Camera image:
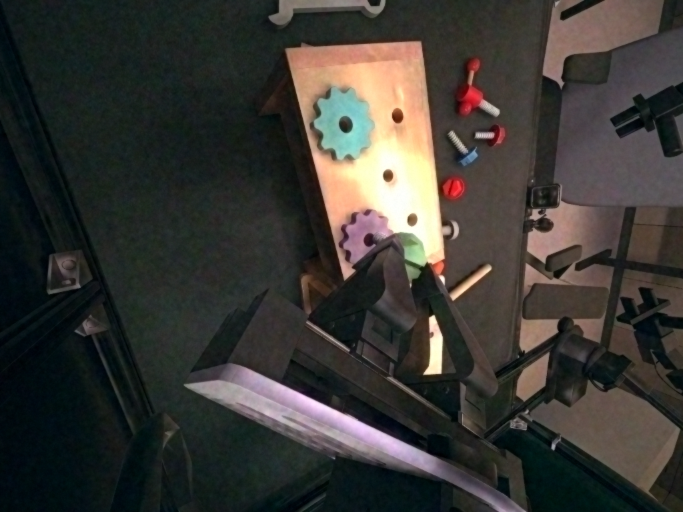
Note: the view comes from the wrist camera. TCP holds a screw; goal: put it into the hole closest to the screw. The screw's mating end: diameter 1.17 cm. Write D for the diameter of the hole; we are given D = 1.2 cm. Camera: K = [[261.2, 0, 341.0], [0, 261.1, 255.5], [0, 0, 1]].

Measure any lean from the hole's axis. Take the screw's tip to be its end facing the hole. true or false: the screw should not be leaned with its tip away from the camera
true
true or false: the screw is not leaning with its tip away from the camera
false
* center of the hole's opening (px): (369, 239)
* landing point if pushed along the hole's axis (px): (370, 235)
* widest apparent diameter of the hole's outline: 14 px
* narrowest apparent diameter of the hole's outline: 11 px
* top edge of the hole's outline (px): (371, 233)
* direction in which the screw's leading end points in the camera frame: [-0.20, -0.34, 0.92]
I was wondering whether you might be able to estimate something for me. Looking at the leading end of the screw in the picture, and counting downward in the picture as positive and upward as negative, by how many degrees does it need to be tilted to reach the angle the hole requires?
+11°
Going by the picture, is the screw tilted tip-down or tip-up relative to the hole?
tip-up
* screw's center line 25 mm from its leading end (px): (389, 246)
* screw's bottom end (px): (378, 237)
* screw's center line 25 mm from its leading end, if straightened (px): (397, 241)
